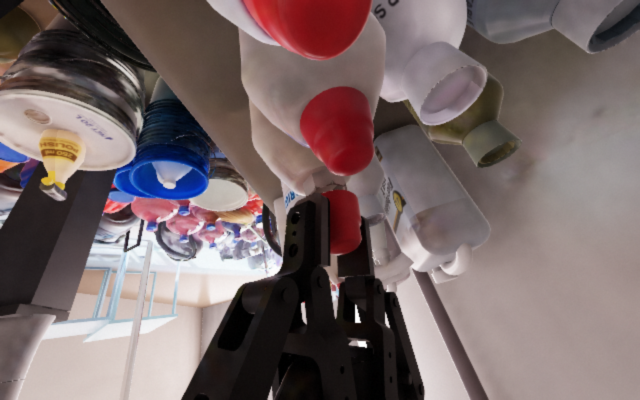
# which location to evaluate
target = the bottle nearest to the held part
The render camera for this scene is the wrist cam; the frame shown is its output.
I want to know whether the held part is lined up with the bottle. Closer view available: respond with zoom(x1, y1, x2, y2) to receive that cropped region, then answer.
zoom(270, 170, 390, 290)
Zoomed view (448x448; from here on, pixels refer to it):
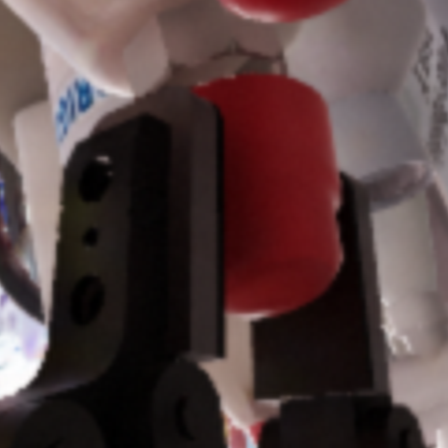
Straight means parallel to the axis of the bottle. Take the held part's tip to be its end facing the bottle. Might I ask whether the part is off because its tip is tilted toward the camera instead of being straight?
No
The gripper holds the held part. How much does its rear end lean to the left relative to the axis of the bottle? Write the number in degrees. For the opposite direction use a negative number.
-2
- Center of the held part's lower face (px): [228, 142]
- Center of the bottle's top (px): [214, 98]
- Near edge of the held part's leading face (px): [208, 76]
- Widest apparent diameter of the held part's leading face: 208 px
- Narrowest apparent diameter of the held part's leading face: 123 px
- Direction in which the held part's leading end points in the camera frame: [-0.23, -0.74, 0.63]
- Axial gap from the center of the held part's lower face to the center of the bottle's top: 9 mm
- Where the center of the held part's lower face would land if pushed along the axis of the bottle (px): [215, 98]
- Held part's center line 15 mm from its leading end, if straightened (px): [252, 222]
